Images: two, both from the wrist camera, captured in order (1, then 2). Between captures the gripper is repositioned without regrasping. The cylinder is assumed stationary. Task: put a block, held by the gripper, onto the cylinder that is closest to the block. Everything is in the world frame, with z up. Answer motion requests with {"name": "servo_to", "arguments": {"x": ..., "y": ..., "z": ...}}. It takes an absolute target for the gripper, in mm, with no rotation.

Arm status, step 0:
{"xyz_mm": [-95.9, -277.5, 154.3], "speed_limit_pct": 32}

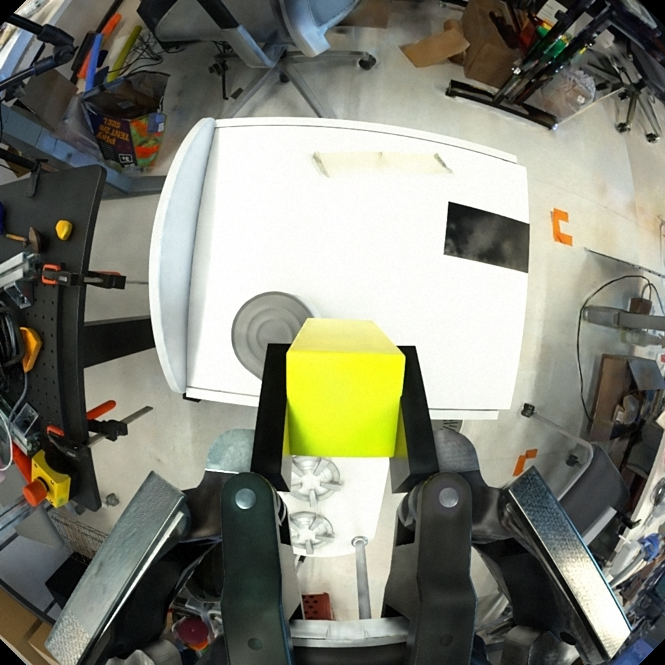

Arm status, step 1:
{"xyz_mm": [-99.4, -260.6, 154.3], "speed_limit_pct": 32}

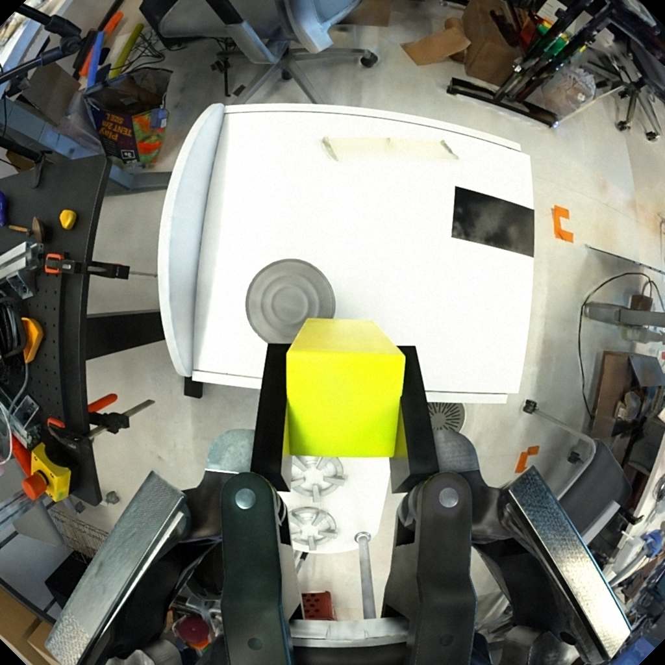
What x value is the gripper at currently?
-99.4
